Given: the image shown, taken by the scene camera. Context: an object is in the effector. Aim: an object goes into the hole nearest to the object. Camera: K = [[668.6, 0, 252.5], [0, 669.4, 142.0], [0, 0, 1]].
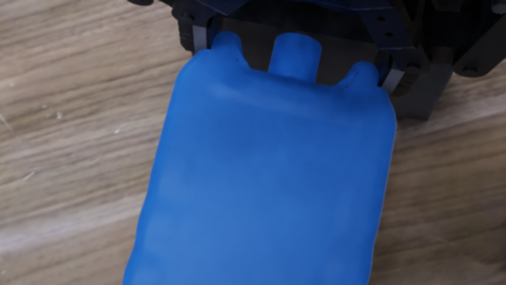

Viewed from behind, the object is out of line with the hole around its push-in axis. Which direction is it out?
Clockwise
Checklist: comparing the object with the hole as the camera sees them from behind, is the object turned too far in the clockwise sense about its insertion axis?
Yes
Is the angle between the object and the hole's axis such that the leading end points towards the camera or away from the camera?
Towards
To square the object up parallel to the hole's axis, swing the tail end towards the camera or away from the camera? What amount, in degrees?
Towards, 5°
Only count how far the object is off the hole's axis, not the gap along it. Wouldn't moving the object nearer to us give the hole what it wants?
No
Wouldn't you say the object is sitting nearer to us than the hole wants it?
Yes
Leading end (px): (299,42)
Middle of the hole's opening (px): (309,17)
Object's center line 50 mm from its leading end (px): (272,158)
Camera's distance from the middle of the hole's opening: 28.8 cm
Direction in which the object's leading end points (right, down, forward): [0.22, -0.94, 0.24]
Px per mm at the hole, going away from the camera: 1.2
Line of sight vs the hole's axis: 59°
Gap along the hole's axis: 15.1 mm
